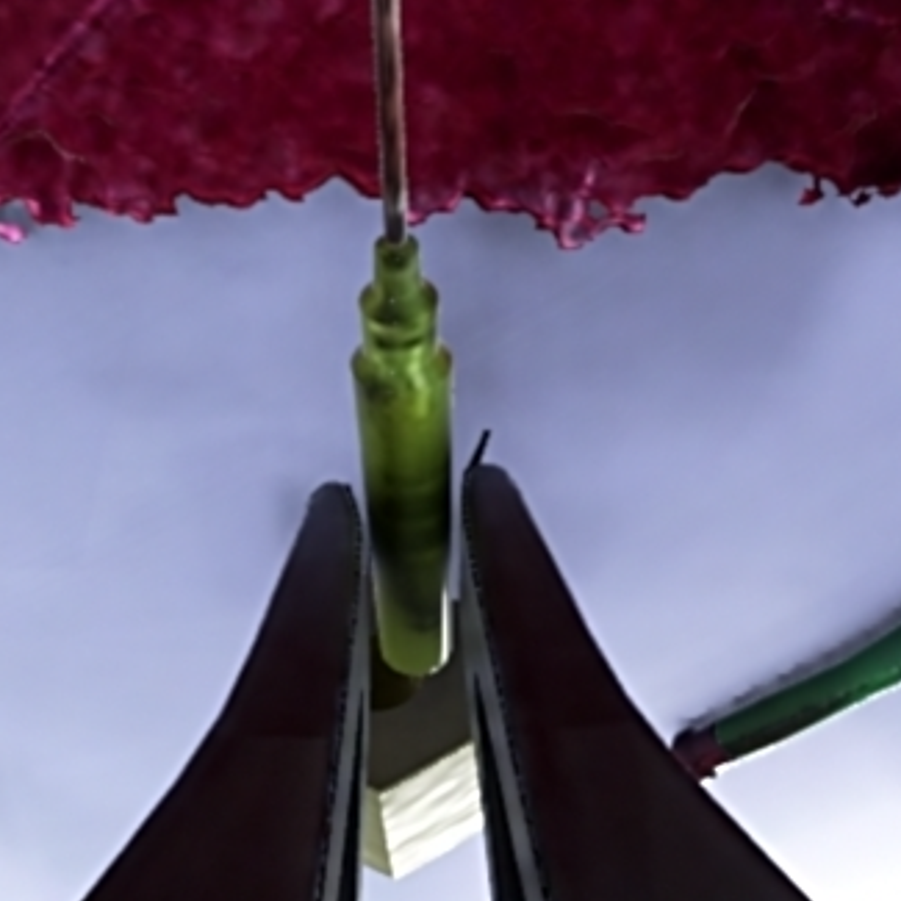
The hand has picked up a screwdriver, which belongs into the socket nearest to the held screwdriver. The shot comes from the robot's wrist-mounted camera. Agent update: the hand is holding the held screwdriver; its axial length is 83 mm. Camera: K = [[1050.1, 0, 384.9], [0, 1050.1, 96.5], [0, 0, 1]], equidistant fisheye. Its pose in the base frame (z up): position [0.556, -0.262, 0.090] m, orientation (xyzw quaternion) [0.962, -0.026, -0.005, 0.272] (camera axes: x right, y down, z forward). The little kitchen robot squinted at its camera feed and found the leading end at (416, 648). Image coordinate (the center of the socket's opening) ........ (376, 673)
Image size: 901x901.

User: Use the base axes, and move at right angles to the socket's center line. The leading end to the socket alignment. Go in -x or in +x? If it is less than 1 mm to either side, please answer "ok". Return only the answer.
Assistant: -x
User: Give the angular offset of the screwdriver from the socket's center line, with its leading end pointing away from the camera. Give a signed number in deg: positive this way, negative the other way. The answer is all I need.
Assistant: -3
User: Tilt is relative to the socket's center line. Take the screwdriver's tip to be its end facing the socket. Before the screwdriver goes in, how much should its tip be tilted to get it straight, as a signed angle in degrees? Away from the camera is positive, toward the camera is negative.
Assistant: +3°
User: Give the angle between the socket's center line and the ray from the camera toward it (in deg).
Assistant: 27°
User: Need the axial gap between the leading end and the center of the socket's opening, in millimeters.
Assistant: 13.3 mm
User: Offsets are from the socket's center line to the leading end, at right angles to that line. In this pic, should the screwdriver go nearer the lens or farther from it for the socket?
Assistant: Farther
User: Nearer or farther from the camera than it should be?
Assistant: nearer
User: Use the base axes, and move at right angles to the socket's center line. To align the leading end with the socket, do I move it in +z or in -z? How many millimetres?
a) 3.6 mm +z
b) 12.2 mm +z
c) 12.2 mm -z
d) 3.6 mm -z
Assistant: d
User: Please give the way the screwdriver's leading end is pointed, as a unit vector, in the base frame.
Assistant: [-0.01, -1.00, 0.05]
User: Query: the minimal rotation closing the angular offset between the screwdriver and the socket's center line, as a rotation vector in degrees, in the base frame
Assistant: [3, 0, 0]
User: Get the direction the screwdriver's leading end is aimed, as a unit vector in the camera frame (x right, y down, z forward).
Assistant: [0.05, 0.88, 0.48]
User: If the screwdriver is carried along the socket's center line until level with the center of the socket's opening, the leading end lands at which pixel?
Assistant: (419, 696)
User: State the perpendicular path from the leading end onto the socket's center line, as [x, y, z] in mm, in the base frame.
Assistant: [-5.4, 0.0, -3.6]
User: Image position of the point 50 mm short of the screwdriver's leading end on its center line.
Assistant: (400, 335)
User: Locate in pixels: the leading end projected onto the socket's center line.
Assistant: (370, 624)
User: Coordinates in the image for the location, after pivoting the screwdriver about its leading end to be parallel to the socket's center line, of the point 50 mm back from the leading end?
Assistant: (397, 358)
